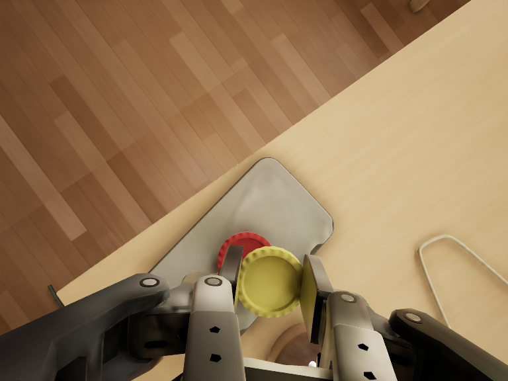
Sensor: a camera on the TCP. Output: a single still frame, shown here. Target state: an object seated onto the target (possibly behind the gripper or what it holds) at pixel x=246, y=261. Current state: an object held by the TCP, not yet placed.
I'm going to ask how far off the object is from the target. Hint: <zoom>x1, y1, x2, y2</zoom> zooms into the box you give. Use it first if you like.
<zoom>200, 210, 360, 370</zoom>
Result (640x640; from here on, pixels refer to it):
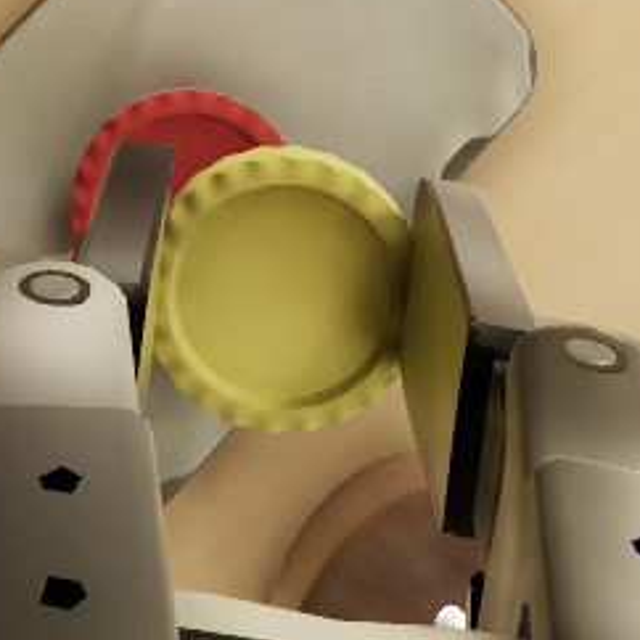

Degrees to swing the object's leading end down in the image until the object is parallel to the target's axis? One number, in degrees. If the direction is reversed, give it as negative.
9

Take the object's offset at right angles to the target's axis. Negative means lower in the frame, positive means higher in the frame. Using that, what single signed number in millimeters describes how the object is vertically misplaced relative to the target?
-4.5 mm

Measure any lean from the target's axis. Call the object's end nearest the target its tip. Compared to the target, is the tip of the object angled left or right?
Right.

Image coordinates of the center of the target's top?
(188,209)

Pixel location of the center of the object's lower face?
(281,279)

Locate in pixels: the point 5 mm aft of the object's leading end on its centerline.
(283,294)

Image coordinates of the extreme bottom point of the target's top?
(188,330)

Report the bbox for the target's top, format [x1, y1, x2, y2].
[71, 92, 304, 328]

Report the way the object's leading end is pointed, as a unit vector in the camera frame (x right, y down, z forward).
[0.02, -0.08, 1.00]

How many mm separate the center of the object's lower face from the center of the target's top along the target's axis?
Can't tell exactly from nearly end-on: probably 12 to 31 mm. A side view would settle it.

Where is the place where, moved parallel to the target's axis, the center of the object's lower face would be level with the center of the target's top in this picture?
(253,241)

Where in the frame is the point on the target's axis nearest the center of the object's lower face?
(206,241)
